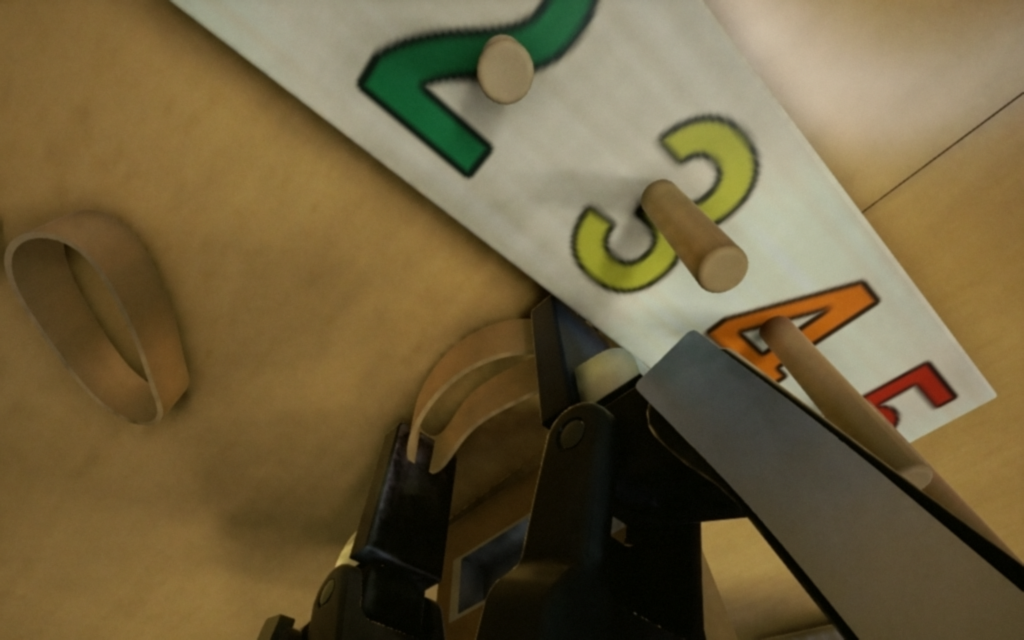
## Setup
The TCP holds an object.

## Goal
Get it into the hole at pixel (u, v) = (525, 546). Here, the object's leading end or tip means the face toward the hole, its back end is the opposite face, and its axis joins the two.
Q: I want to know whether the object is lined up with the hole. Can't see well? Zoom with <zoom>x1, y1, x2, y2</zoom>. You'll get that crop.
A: <zoom>320, 160, 800, 640</zoom>
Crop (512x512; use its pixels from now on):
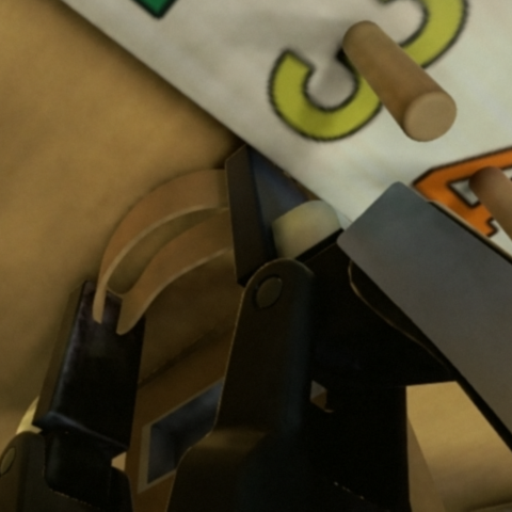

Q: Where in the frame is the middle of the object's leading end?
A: x=190, y=266

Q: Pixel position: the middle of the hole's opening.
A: x=219, y=412

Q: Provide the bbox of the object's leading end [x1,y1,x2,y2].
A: [120, 189, 274, 337]

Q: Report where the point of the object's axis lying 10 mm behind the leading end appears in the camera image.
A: x=160, y=246

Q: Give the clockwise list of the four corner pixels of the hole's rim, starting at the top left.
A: x=150, y=425, x=296, y=334, x=310, y=394, x=146, y=484

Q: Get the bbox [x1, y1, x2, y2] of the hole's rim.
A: [146, 334, 310, 484]

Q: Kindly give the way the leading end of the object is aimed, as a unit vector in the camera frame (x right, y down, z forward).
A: [0.71, 0.57, 0.41]

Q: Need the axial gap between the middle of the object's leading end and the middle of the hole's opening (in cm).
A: 3.44

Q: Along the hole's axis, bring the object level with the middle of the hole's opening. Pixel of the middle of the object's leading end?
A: x=279, y=327

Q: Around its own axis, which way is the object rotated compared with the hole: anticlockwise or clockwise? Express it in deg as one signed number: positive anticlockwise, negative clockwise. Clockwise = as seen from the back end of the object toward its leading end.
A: 0

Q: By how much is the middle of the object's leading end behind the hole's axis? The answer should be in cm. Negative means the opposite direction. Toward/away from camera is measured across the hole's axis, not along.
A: -0.67

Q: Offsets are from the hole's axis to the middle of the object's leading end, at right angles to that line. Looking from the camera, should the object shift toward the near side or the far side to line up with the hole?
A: Far side
